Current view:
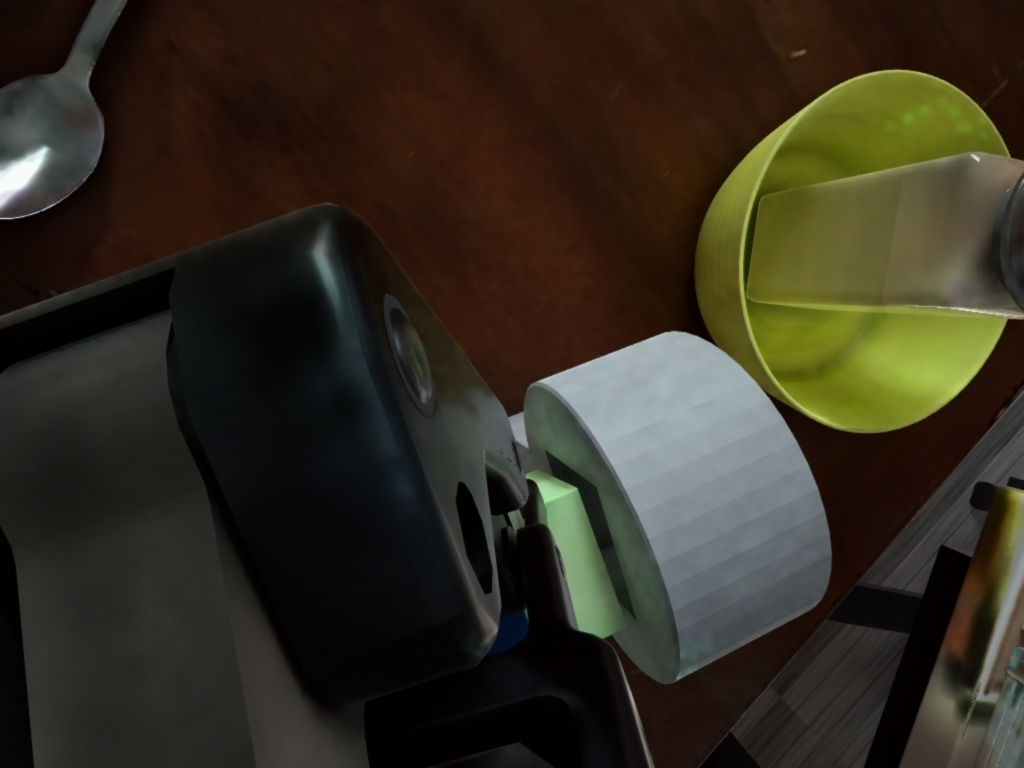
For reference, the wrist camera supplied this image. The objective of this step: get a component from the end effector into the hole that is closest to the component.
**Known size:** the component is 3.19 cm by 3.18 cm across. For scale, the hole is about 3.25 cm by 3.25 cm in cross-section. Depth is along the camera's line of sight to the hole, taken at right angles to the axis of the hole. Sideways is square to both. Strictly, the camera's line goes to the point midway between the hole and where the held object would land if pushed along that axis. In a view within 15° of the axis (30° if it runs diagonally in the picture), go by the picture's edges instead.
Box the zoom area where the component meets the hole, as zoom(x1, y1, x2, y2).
zoom(380, 380, 740, 740)
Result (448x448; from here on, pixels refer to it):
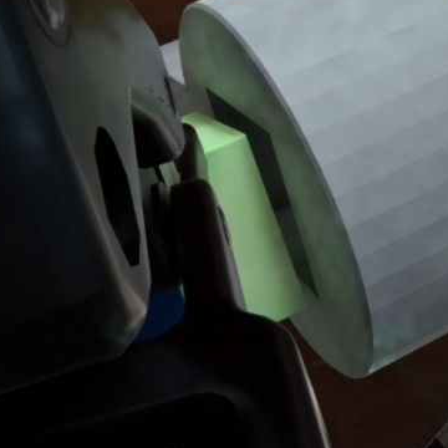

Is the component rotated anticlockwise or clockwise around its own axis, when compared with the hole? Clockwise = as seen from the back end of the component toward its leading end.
Anticlockwise

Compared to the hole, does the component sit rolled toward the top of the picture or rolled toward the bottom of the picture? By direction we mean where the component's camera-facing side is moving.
Up

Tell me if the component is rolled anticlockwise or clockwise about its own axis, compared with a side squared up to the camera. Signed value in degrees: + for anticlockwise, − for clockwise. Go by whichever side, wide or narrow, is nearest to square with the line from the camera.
-20

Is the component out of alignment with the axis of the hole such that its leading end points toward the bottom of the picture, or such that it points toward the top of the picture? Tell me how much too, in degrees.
0°

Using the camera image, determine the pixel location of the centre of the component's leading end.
(246, 199)

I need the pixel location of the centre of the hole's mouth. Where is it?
(257, 184)

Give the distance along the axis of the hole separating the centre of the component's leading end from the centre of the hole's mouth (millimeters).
3.1 mm

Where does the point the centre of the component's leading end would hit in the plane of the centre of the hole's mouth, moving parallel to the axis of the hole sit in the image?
(261, 192)

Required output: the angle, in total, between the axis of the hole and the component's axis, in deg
0°
